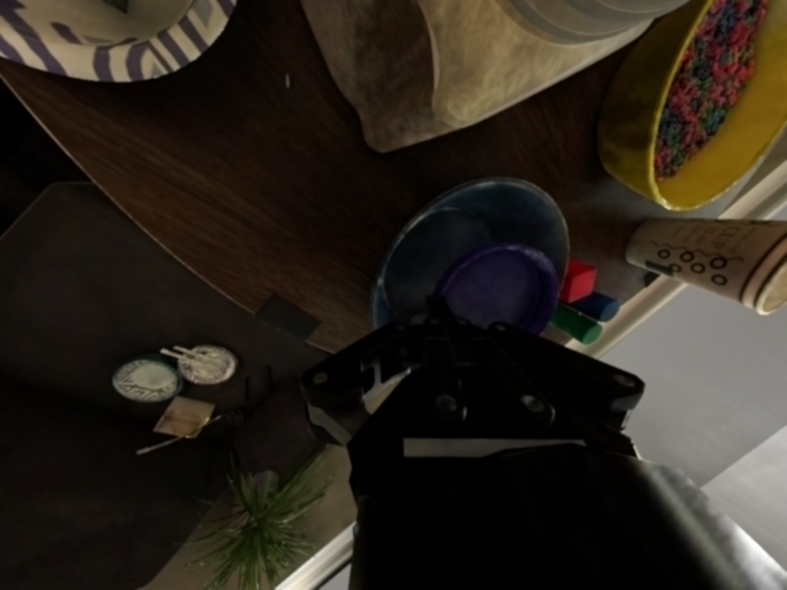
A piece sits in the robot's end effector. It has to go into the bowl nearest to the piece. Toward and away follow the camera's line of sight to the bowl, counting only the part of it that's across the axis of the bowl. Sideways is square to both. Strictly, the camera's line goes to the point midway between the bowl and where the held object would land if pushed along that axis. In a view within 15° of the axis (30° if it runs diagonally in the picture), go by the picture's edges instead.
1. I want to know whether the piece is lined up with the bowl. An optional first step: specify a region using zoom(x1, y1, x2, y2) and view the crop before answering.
zoom(270, 80, 610, 420)
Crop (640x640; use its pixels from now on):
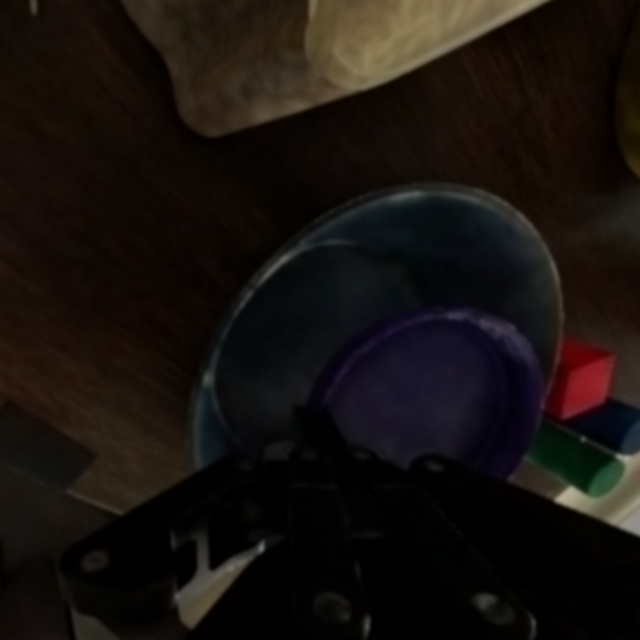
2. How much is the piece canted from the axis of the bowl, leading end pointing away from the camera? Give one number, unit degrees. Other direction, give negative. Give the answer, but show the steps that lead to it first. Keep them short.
Leading end at [406, 418]
10 mm back along its center line: [420, 429]
If it were straight, that would be at [422, 430]
The difference has a component of 2.5 px toward the camera
At about 1.78 px/mm, that's 2.5 / 1.78 = 1.4 mm
Its rear end leans asin(1.4 / 10) = 8° that way, so its leading end points away from the camera
Answer: 8
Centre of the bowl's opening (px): [388, 413]
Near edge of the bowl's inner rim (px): [238, 306]
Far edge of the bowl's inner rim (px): [485, 482]
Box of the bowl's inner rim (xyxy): [195, 194, 548, 565]
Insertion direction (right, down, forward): [-0.30, -0.42, 0.85]
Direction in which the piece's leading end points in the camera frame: [-0.18, -0.38, 0.91]
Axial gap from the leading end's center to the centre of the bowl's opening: 9.1 mm
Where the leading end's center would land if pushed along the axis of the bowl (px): [392, 409]
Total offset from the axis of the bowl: 2.6 mm
